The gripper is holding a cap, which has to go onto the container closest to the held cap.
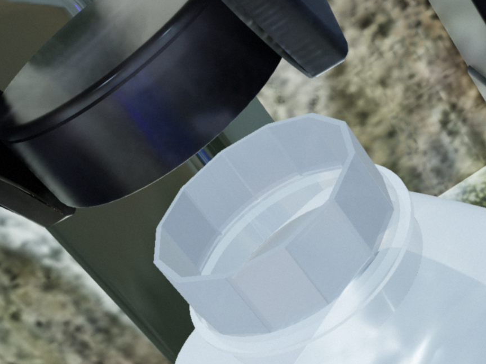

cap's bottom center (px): (168, 103)
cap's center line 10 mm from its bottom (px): (135, 63)
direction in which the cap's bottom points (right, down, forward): [0.60, 0.72, 0.35]
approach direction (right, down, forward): [0.58, 0.73, 0.37]
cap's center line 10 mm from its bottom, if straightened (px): (136, 63)
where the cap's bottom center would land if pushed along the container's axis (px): (253, 211)
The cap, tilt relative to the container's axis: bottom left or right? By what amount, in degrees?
right, 1 deg
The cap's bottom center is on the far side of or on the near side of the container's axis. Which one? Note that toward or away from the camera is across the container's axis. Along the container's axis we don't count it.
near side
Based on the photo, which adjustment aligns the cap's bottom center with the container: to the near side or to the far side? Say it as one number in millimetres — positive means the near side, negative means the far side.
-7.7
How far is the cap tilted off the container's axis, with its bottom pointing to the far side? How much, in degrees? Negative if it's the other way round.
-1
